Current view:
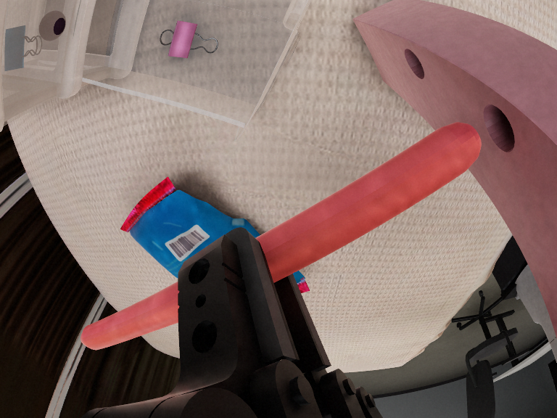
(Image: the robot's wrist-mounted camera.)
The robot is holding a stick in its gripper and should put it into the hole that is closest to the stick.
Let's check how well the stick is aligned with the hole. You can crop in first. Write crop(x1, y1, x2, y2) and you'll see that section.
crop(297, 20, 557, 280)
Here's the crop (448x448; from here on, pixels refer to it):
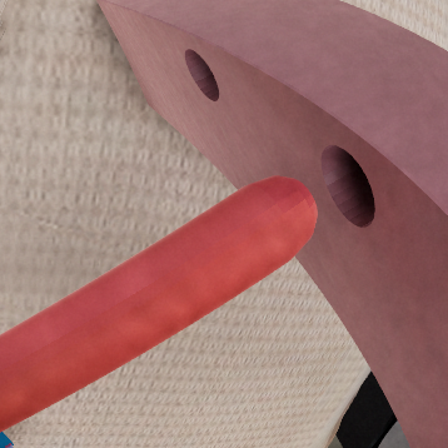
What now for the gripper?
Swing the stick's back end 3 degrees up in the image and 11 degrees away from the camera, pivoting on its leading end. Move the stick 2 mm down in the image and 3 mm toward the camera. Then slide it straight in.
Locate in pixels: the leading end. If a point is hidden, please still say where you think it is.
(300, 201)
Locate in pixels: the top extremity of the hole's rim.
(325, 147)
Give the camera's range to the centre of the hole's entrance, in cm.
8.5 cm
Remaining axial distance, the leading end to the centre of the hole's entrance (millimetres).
10 mm
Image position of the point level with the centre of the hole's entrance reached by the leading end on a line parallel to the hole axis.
(337, 181)
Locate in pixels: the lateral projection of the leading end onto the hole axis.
(309, 208)
